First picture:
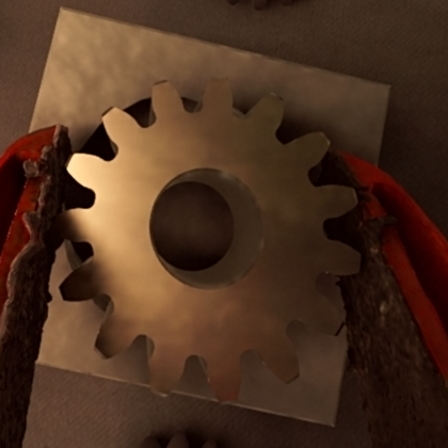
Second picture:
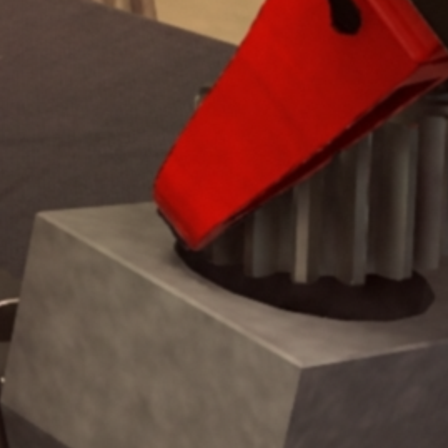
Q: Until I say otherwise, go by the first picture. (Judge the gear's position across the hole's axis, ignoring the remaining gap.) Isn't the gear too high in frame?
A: No
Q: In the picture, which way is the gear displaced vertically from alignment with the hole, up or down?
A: Down
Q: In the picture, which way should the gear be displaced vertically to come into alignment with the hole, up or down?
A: Up
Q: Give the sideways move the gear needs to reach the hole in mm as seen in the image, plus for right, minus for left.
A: -1.3 mm
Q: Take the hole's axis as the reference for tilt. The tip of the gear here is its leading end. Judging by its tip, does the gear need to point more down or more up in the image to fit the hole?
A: up
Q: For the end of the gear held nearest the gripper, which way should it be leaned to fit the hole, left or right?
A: right
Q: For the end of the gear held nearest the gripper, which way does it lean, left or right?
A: left
